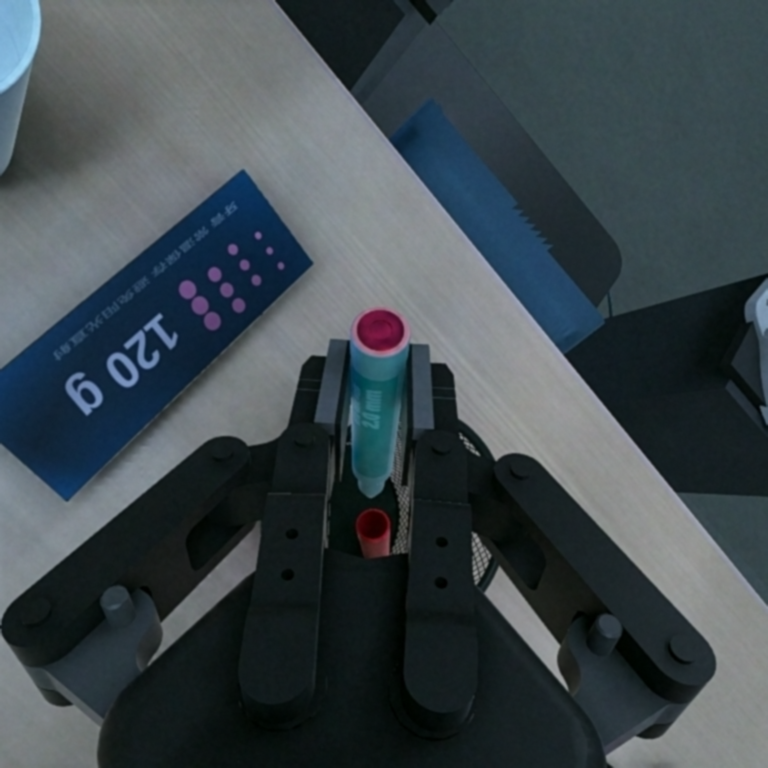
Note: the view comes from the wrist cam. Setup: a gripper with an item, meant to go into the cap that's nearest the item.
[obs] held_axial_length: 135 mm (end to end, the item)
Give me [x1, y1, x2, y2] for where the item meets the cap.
[300, 460, 420, 580]
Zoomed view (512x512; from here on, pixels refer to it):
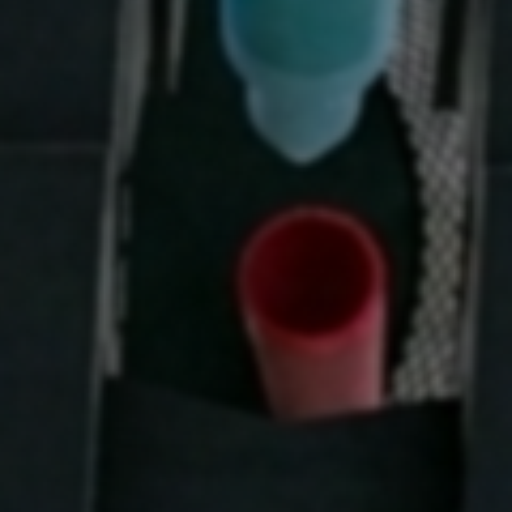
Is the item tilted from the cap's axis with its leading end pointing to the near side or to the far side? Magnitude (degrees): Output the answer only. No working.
5 degrees to the far side
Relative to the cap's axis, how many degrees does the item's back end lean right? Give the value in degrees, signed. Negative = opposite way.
3
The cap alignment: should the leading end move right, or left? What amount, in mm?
1 mm left
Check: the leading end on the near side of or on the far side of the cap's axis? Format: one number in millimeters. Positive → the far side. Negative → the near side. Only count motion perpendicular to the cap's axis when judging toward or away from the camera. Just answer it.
2
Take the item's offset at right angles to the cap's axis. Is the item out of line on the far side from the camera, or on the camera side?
On the far side from the camera, 2 mm.
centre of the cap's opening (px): (310, 276)
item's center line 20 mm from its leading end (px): (304, 82)
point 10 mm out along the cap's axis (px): (307, 244)
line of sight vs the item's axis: 19 degrees
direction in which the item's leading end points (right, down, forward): [-0.04, 0.48, 0.88]
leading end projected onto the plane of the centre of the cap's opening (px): (313, 256)
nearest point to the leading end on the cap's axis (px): (297, 170)
